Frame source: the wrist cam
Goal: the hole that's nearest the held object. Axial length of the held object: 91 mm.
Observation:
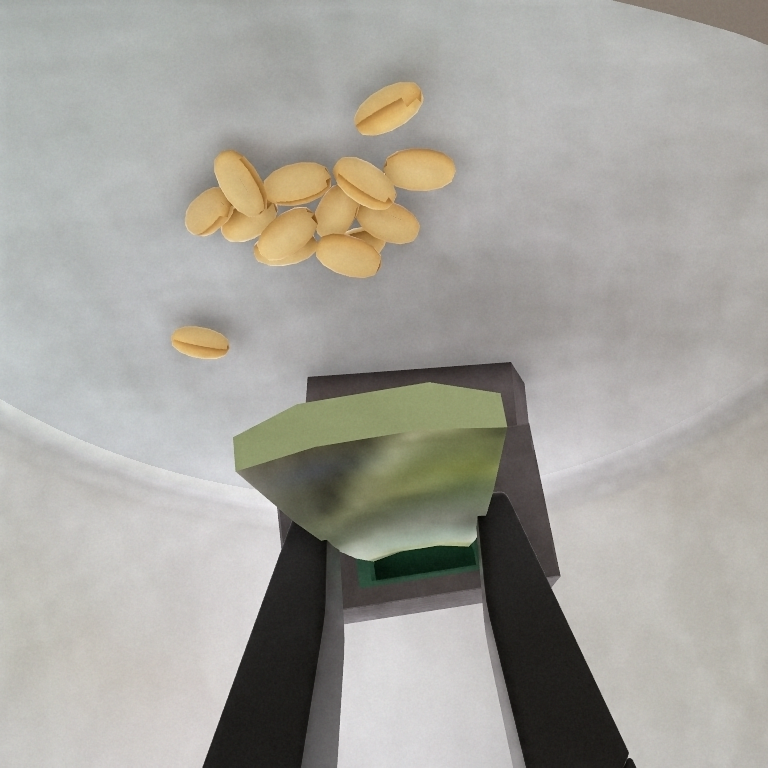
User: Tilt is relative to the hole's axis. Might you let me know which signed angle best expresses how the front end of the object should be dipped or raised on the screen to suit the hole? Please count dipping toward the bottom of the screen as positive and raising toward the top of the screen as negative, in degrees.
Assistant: +2°
